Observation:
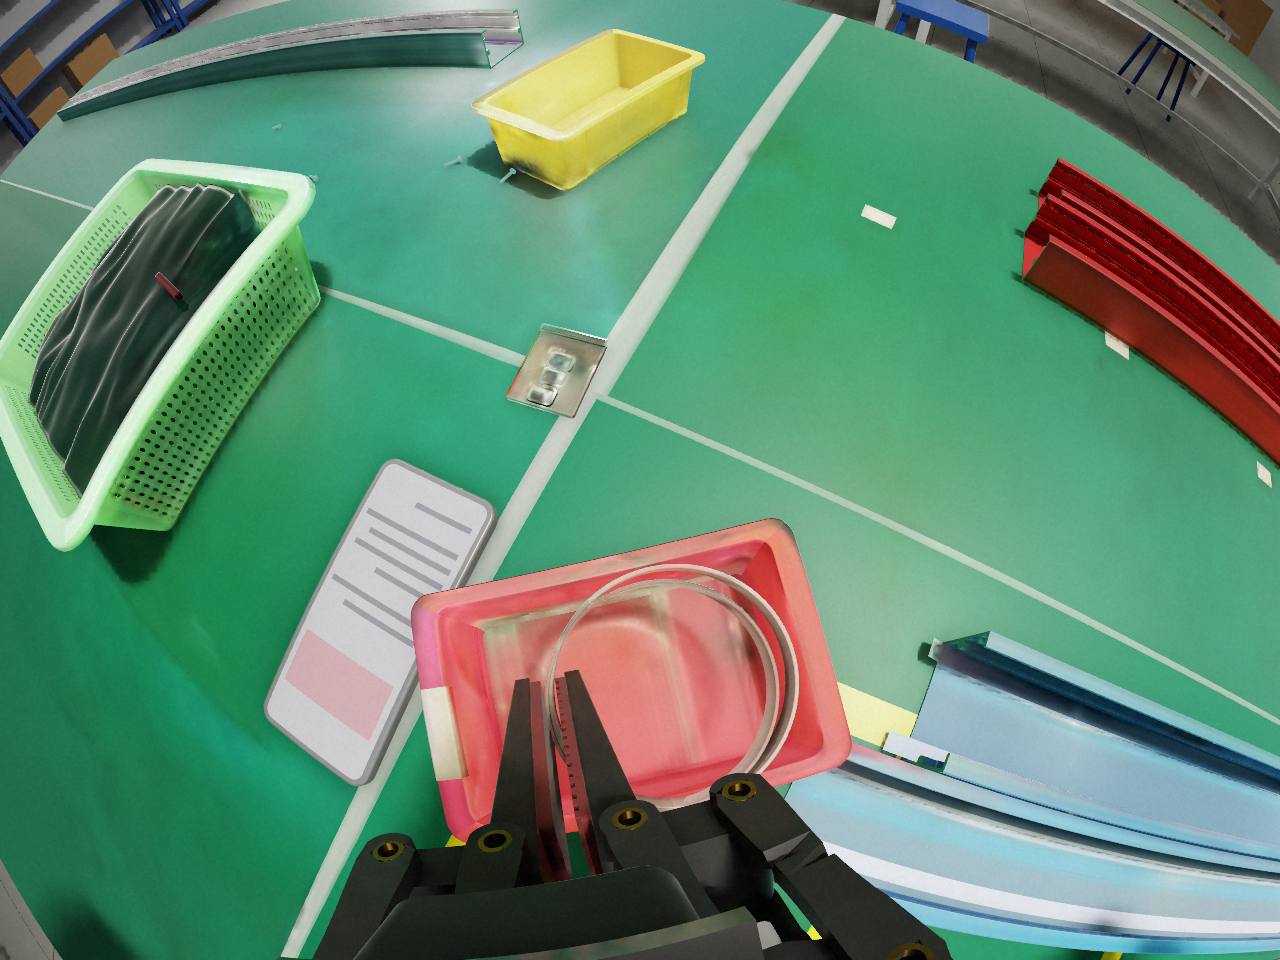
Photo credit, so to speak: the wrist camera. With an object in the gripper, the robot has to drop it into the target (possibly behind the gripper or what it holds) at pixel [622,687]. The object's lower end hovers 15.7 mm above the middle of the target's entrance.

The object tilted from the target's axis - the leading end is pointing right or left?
Left
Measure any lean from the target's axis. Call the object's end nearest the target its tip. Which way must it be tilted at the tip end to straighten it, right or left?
right
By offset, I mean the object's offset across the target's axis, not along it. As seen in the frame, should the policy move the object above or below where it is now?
Above
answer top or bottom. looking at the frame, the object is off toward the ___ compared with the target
bottom
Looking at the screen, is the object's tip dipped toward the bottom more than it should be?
No
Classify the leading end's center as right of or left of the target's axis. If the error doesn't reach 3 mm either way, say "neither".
Right
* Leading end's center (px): (664,691)
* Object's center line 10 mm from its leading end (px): (669,695)
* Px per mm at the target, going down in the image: 2.8
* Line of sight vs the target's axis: 4°
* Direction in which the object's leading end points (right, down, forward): [-0.12, 0.26, 0.96]
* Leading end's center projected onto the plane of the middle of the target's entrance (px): (664,691)
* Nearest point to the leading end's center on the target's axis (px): (618,687)
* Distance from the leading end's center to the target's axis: 14.8 mm
